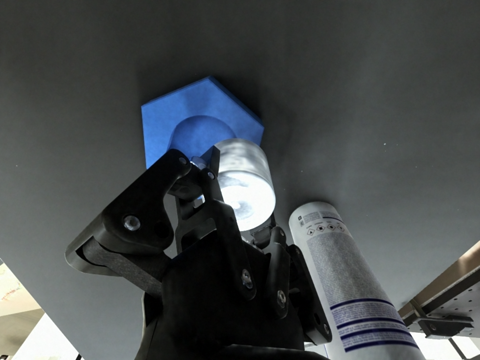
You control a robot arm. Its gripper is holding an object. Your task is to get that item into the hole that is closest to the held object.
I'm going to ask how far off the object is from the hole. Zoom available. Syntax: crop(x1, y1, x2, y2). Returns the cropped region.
crop(100, 50, 340, 290)
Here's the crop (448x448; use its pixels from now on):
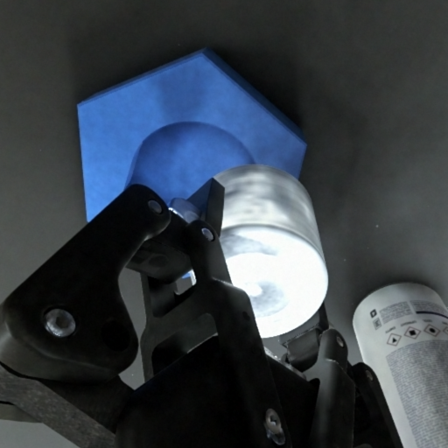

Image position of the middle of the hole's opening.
(190, 185)

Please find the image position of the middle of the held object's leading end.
(248, 219)

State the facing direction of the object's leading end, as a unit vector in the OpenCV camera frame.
[-0.01, -0.59, 0.80]

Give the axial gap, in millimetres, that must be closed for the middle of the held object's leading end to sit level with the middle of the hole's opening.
4.9 mm

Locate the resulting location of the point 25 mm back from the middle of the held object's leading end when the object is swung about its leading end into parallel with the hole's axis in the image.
(247, 248)

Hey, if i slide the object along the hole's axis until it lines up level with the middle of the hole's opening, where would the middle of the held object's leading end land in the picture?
(248, 214)

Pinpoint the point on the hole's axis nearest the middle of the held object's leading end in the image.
(189, 189)

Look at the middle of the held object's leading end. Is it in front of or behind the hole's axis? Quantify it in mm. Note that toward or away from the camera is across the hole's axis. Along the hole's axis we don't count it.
9.9 mm behind

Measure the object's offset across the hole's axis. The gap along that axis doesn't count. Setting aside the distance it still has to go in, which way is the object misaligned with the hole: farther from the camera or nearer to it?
Farther

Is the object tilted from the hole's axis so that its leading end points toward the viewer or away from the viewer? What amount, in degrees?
3° toward

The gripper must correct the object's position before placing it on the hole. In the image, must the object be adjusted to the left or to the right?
To the left

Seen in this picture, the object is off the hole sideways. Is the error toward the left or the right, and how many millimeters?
Toward the right, 30.4 mm

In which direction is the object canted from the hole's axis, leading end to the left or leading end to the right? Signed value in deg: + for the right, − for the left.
-1

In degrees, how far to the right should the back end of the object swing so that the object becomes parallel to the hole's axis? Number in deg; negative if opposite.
-1
